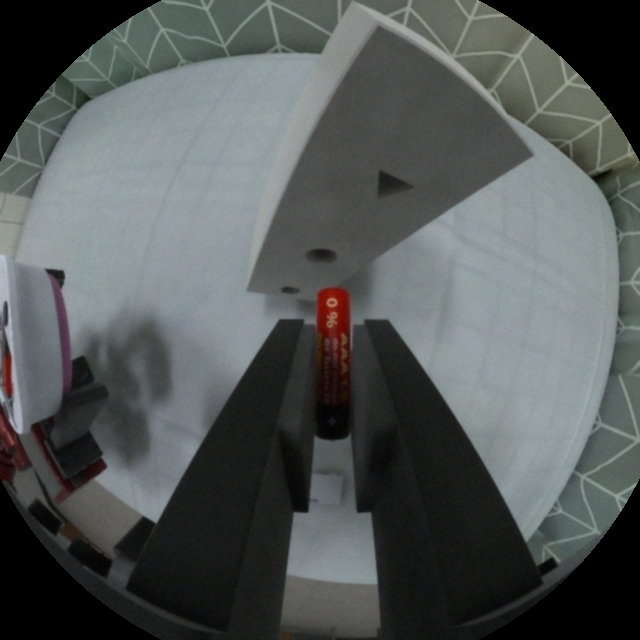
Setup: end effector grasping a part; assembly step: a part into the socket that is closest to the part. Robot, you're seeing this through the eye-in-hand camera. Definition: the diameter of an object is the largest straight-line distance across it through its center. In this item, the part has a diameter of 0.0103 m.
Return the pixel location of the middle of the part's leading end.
(333, 291)
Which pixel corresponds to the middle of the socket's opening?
(321, 256)
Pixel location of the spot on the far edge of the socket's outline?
(321, 263)
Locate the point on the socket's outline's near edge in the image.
(321, 248)
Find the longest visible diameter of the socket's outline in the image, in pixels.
33
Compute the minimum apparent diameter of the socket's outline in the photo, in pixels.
15
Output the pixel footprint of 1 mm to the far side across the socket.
1.4
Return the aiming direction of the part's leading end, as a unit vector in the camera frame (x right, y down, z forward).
[0.01, -0.97, 0.23]
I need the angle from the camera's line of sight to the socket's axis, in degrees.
63
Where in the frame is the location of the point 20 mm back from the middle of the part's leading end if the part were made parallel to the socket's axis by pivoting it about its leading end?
(331, 357)
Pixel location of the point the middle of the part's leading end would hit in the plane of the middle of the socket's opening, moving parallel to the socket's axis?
(334, 256)
